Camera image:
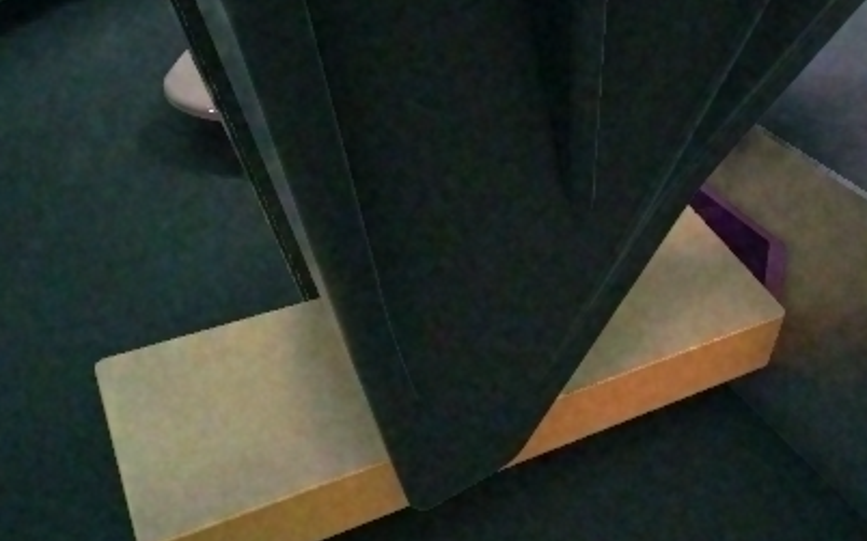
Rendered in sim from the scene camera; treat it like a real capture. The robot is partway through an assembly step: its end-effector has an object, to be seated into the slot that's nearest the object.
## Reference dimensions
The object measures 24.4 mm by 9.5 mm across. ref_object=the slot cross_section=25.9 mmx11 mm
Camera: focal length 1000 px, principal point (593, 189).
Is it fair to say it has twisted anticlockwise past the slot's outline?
No
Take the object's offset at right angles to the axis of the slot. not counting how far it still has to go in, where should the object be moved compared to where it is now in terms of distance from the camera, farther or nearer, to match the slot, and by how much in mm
farther, 2.2 mm
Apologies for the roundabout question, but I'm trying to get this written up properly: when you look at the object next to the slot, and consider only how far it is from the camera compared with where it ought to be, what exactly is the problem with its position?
It's too close to the camera
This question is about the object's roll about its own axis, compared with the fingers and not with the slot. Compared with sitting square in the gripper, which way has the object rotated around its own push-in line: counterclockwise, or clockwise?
It has rotated clockwise, by 11 degrees.
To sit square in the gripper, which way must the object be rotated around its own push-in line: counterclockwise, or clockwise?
It must be rotated counterclockwise, by 11 degrees.
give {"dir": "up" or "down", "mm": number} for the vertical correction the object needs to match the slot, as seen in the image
{"dir": "up", "mm": 6.5}
